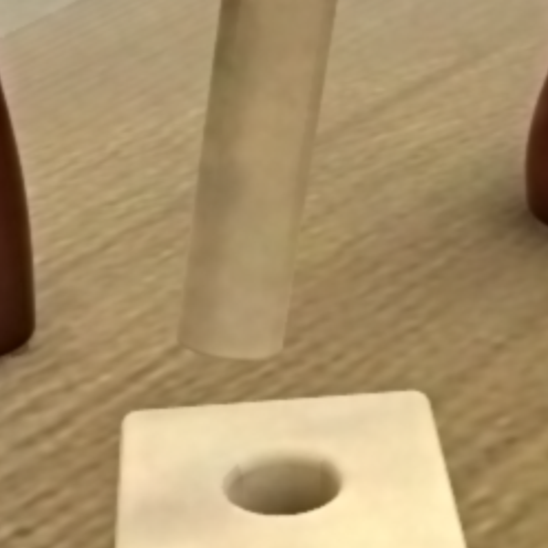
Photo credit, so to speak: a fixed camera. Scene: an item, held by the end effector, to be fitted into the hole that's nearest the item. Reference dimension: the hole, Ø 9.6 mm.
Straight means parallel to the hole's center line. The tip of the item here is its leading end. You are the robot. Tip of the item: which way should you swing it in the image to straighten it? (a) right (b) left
a
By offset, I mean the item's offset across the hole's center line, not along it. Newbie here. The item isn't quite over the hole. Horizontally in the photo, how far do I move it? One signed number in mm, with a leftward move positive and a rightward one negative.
-4.1 mm
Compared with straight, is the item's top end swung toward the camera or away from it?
The top end is swung away from the camera.
